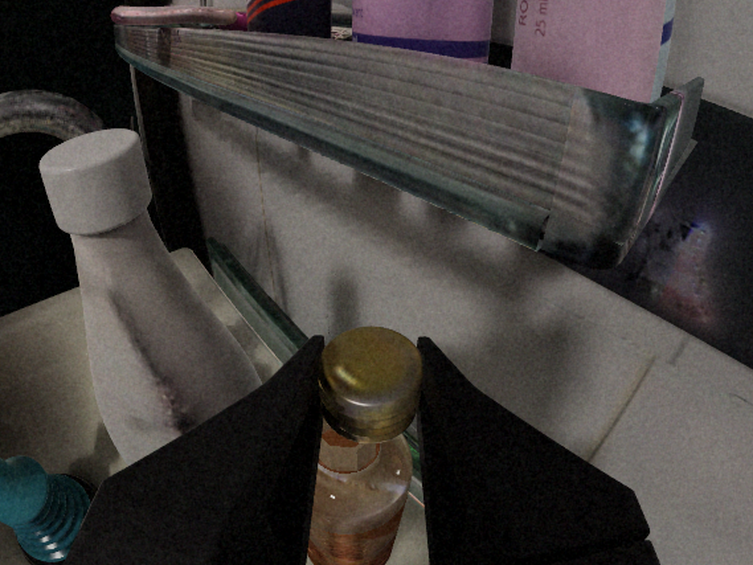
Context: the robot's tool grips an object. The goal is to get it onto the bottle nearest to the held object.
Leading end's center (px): (368, 400)
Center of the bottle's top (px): (343, 423)
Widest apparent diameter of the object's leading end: 97 px
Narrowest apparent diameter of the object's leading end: 81 px
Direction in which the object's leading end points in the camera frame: [-0.04, 0.83, 0.55]
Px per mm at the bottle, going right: 3.3
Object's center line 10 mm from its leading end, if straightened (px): (369, 378)
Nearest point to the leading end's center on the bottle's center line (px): (341, 390)
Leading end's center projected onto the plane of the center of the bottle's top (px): (368, 432)

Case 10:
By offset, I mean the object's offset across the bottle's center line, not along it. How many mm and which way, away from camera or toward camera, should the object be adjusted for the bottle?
3.5 mm away from the camera.
